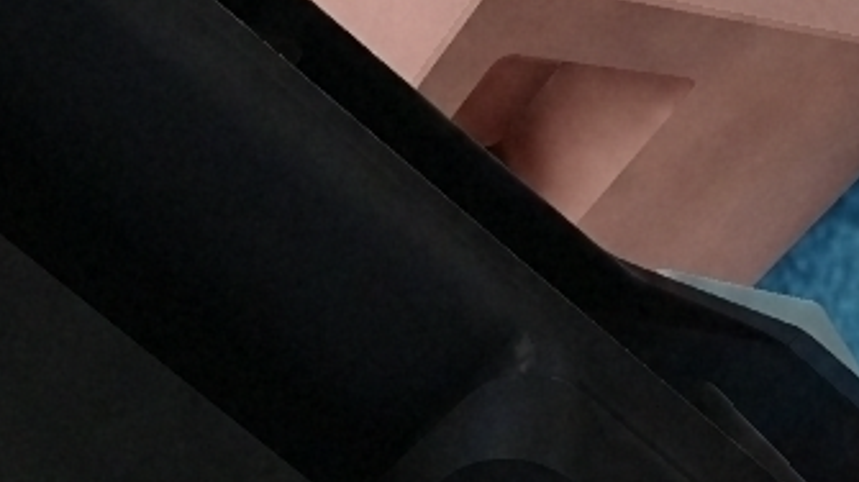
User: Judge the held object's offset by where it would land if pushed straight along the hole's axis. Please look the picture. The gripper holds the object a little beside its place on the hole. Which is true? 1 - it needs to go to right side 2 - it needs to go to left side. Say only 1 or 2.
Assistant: 2
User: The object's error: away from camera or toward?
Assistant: Away from the camera.
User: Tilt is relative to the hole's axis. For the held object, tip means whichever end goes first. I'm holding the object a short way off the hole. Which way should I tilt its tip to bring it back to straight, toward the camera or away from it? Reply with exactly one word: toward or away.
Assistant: toward
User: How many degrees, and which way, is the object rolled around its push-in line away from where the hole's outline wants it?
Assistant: 6.2° clockwise.
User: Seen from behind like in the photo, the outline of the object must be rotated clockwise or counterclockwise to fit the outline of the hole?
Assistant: counterclockwise
